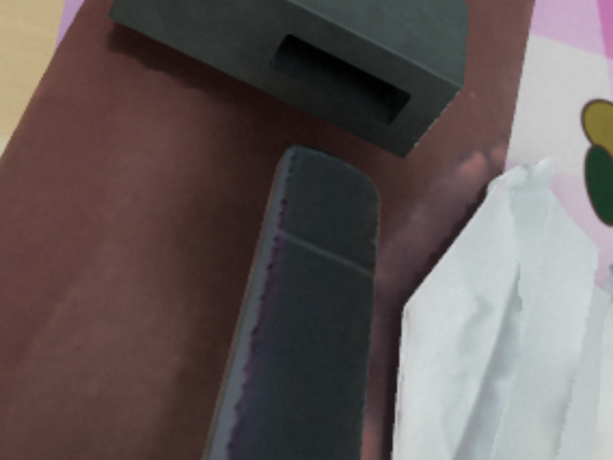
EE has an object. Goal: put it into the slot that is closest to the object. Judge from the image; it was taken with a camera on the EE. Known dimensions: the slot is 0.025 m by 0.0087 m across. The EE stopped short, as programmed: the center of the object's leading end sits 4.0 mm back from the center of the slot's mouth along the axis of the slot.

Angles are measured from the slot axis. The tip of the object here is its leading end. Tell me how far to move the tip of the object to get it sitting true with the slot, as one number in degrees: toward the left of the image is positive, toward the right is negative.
-2°
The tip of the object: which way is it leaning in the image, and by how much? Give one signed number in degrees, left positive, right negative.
2°
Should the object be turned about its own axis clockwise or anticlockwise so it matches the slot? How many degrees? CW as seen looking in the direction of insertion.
1 deg clockwise
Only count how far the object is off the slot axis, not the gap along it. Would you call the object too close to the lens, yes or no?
No
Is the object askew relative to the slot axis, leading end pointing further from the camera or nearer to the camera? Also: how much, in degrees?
15 deg further
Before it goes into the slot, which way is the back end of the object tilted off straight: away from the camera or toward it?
The back end is tilted 15° toward the camera.
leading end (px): [333, 162]
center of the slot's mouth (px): [339, 80]
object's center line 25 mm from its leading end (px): [321, 235]
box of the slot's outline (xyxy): [267, 32, 412, 126]
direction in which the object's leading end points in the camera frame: [0.15, -0.51, 0.85]
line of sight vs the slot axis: 39 deg
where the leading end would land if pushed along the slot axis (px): [336, 148]
